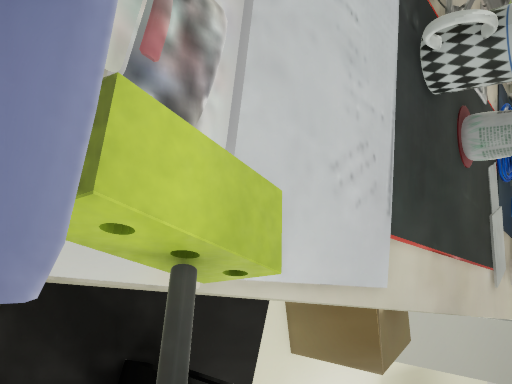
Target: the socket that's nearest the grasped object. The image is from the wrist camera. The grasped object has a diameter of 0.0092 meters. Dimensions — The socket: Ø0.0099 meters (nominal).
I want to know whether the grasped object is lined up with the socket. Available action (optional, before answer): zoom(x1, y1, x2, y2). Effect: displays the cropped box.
zoom(130, 200, 290, 360)
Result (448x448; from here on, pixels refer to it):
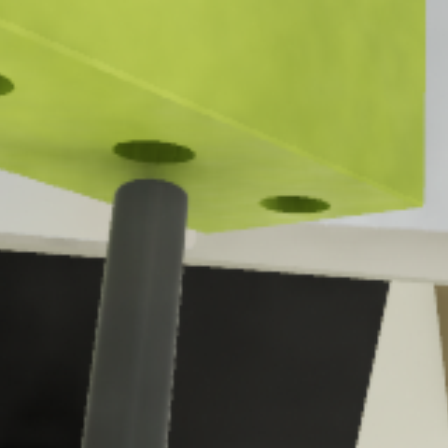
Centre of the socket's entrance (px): (154, 152)
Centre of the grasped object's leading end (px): (152, 192)
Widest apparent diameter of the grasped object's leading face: 74 px
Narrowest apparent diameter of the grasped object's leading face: 32 px
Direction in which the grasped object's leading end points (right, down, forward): [0.00, -0.81, 0.59]
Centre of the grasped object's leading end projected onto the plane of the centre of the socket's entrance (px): (154, 169)
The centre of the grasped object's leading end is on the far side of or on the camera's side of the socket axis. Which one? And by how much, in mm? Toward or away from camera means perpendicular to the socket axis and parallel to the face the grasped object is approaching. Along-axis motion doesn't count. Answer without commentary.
Far side, 7.7 mm
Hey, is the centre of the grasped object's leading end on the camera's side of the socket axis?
No
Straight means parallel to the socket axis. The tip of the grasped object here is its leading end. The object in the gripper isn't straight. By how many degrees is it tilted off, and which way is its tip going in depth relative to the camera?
12°, tip away from the camera
